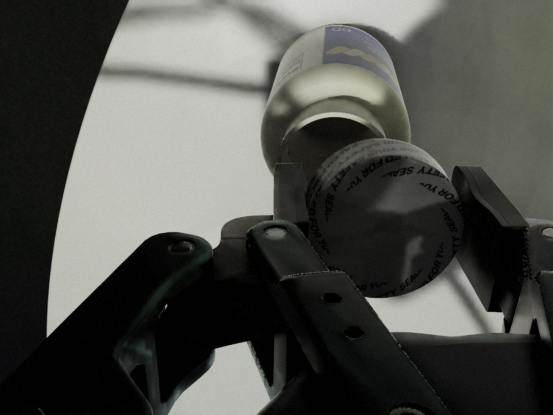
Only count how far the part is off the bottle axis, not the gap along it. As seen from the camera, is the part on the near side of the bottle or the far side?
far
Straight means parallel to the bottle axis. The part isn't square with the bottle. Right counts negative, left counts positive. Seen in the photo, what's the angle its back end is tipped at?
-6.1°
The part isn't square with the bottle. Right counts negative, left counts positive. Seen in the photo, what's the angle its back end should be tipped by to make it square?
6.1°
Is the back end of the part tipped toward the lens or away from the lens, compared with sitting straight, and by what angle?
Toward the lens, 1.8°
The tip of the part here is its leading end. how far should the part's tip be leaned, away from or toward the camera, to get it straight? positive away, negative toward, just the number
-1.8°
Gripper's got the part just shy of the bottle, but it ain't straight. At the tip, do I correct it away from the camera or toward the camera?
Toward
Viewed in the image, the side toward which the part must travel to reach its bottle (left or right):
Left
